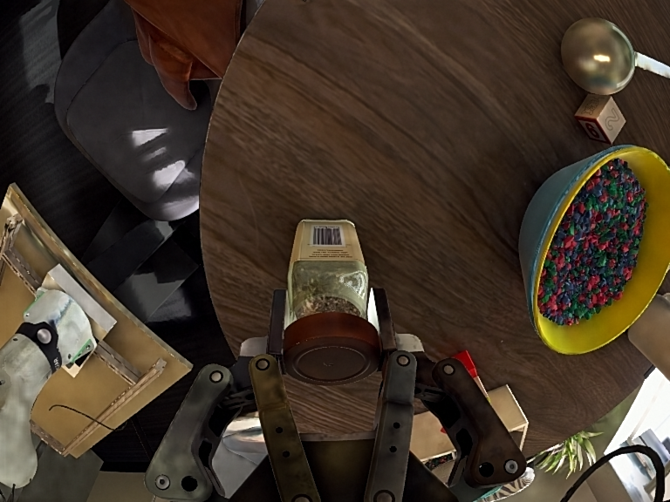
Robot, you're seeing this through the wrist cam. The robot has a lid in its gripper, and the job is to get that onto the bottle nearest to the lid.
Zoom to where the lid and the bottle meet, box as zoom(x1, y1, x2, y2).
zoom(250, 240, 410, 400)
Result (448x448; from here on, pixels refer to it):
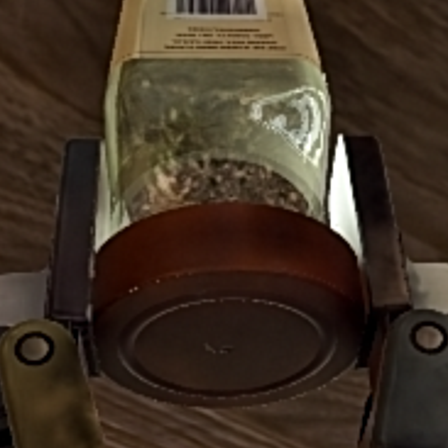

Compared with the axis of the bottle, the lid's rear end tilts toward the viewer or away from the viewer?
away

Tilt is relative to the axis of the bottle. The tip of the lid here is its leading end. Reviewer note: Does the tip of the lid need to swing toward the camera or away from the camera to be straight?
The tip needs to swing 17° away from the camera.
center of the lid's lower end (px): (224, 286)
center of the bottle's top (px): (218, 242)
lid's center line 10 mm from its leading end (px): (227, 337)
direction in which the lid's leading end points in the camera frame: [-0.05, -0.65, 0.76]
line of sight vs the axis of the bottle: 37°
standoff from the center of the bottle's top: 12.1 mm
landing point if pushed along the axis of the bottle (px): (222, 242)
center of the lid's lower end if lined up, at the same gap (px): (220, 285)
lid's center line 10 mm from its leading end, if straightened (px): (226, 326)
